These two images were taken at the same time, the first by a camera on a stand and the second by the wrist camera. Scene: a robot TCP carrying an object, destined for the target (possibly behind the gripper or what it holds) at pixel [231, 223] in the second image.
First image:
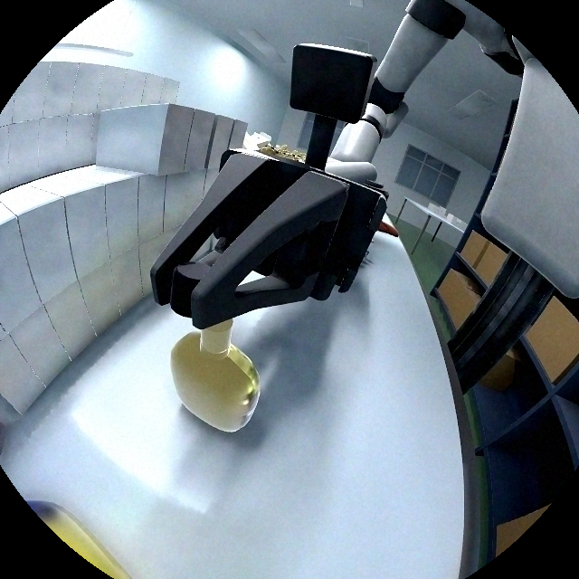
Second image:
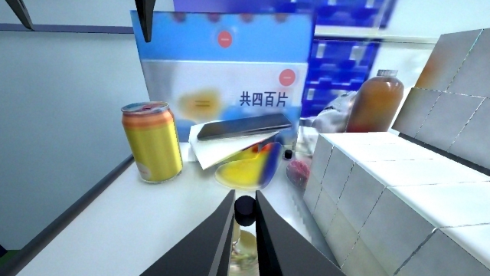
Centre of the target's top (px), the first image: x=217, y=320
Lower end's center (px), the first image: x=190, y=306
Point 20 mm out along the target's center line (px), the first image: x=222, y=272
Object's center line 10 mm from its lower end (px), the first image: x=195, y=281
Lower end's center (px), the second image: x=245, y=215
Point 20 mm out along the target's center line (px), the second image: x=231, y=202
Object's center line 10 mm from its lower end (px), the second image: x=245, y=207
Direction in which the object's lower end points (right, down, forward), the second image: [-0.01, 0.80, 0.60]
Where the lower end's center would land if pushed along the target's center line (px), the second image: x=245, y=218
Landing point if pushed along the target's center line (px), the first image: x=190, y=313
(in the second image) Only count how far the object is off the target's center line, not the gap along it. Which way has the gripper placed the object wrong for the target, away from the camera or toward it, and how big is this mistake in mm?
Away from the camera, 3.0 mm.
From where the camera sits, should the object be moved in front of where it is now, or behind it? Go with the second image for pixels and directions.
in front
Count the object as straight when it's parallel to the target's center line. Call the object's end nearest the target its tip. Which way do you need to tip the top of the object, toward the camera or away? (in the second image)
away
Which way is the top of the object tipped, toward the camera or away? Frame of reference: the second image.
toward
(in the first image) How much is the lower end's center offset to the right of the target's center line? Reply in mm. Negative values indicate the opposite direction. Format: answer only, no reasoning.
-9.5
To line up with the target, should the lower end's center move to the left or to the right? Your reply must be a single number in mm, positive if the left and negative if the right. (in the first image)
-9.5
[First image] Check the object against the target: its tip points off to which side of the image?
Left
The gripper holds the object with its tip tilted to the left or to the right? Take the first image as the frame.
The tip is tilted to the left.
